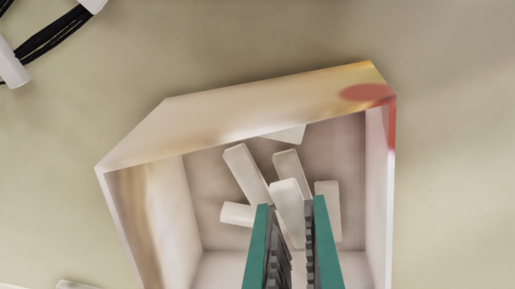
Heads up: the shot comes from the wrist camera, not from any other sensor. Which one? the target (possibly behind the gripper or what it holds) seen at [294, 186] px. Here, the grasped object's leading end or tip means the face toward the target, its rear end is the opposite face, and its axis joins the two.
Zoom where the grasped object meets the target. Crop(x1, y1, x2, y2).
crop(230, 119, 400, 289)
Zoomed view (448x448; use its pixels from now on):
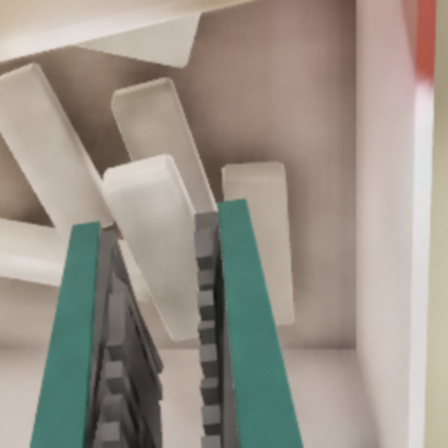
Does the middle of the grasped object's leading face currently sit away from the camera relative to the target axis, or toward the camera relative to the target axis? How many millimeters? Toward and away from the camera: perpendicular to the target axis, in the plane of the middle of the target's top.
0 mm
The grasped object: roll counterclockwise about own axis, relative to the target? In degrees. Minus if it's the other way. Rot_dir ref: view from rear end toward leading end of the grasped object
+1
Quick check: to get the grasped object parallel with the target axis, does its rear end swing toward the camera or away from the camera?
toward
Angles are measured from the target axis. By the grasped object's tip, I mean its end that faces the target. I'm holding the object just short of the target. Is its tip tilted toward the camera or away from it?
Toward the camera.
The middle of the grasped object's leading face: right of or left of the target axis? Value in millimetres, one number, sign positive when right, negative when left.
+1
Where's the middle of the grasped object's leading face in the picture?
(171,239)
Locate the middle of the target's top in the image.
(169,178)
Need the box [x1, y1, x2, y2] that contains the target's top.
[108, 89, 226, 259]
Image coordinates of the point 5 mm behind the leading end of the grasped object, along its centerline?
(171,262)
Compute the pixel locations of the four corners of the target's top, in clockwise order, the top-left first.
(108,105), (170,89), (226,246), (168,259)
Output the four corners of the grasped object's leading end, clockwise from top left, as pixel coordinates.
(102,167), (170,149), (235,305), (173,318)
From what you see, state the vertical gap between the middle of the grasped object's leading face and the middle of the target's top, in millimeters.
17 mm
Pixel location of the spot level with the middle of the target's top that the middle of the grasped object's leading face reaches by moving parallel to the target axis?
(173,176)
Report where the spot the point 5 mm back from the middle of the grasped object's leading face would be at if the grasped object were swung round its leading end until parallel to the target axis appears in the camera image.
(171,260)
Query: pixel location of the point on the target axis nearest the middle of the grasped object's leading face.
(167,240)
